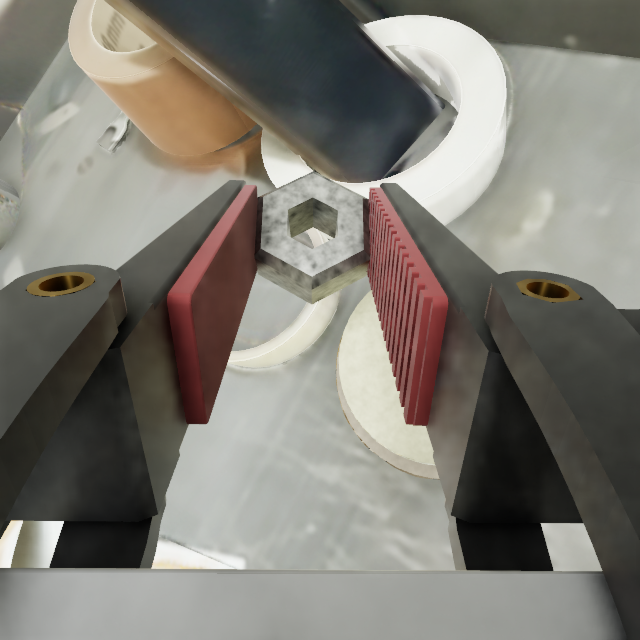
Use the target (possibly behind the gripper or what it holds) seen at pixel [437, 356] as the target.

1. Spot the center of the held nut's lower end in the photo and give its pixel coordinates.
(312, 250)
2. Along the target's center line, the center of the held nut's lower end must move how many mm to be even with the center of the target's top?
Unclear from nearly end-on: about 28 to 44 mm. A side view would help.
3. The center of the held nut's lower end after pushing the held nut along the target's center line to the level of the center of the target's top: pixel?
(346, 293)
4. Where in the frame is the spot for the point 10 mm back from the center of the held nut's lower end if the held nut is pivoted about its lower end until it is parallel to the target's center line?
(300, 234)
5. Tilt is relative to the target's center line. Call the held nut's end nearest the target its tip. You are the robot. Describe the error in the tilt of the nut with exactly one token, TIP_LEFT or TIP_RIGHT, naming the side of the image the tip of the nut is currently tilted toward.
TIP_LEFT
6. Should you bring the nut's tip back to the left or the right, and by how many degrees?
The right, 19.6°
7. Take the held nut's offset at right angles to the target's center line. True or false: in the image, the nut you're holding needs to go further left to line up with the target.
False
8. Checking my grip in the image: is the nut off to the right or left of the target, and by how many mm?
Left, 30.0 mm
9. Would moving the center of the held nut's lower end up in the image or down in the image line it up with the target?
Down
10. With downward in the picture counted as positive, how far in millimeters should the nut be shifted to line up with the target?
+25.7 mm
